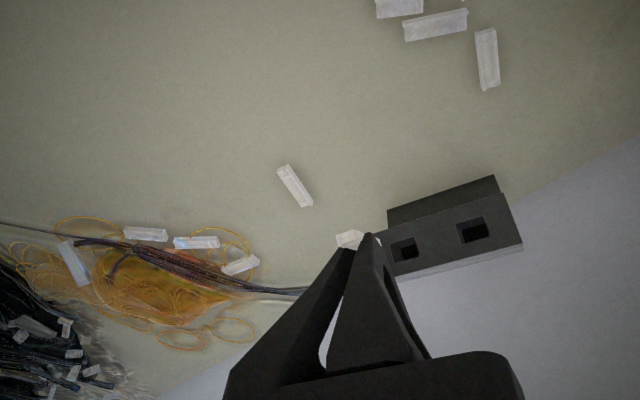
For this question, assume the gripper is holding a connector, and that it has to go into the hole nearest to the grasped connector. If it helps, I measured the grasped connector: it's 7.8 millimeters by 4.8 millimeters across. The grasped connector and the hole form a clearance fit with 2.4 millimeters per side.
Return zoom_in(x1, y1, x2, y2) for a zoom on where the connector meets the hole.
zoom_in(330, 210, 450, 330)
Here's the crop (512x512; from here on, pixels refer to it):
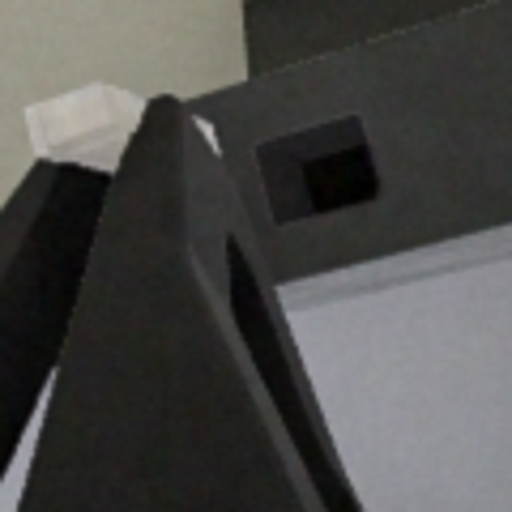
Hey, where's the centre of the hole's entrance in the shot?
(317, 170)
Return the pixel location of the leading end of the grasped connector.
(185, 155)
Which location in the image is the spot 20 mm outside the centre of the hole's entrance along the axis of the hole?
(262, 148)
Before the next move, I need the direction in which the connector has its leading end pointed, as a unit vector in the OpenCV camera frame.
[0.46, 0.21, 0.87]
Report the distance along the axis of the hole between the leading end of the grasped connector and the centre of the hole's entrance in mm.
16.4 mm
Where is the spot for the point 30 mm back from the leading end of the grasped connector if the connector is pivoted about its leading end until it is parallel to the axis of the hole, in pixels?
(71, 117)
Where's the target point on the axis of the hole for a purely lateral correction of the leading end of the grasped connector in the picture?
(273, 152)
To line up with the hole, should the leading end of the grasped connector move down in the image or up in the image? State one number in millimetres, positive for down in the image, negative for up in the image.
-3.4
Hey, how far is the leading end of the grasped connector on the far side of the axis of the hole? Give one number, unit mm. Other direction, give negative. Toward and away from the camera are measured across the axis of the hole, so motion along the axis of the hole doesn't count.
8.9
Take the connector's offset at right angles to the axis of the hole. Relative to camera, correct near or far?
Near
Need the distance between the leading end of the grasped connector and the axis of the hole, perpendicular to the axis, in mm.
9.5 mm
